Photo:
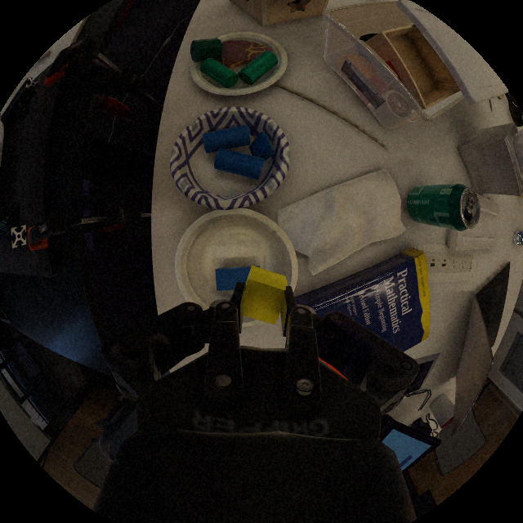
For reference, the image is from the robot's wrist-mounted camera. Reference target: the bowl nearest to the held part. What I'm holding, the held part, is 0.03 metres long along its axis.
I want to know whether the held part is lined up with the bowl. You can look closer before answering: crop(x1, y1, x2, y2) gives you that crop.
crop(110, 120, 410, 420)
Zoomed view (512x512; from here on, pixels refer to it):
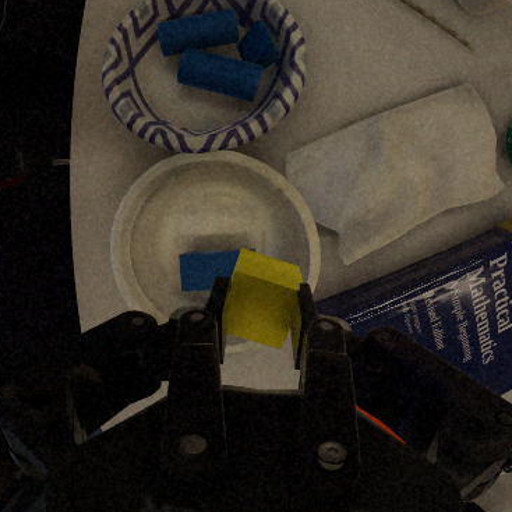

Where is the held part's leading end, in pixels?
(260, 283)

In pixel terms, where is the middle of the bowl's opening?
(211, 261)

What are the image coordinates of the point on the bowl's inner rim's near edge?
(234, 163)

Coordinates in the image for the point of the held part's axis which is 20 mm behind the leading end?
(260, 301)

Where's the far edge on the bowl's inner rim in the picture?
(193, 342)

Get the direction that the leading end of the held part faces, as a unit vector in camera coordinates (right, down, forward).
[0.02, -0.29, 0.96]

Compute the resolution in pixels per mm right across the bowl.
1.4

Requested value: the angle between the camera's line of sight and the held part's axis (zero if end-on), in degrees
24

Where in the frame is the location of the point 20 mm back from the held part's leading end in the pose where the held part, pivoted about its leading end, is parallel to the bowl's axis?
(260, 300)

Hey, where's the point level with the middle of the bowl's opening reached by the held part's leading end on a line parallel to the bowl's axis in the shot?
(261, 244)

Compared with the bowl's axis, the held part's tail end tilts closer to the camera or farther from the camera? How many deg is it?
2 degrees farther

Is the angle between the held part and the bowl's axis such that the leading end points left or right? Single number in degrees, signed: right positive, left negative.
0

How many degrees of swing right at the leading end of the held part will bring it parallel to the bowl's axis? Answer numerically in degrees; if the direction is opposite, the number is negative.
0

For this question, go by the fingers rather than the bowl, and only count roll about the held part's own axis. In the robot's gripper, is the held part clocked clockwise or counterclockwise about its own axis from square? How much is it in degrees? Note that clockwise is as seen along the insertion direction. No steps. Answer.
15 degrees clockwise

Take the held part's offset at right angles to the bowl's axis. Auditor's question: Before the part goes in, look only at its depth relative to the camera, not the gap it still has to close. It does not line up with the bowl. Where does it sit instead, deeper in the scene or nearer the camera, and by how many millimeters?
Nearer the camera, 20.3 mm

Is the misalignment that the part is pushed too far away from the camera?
No
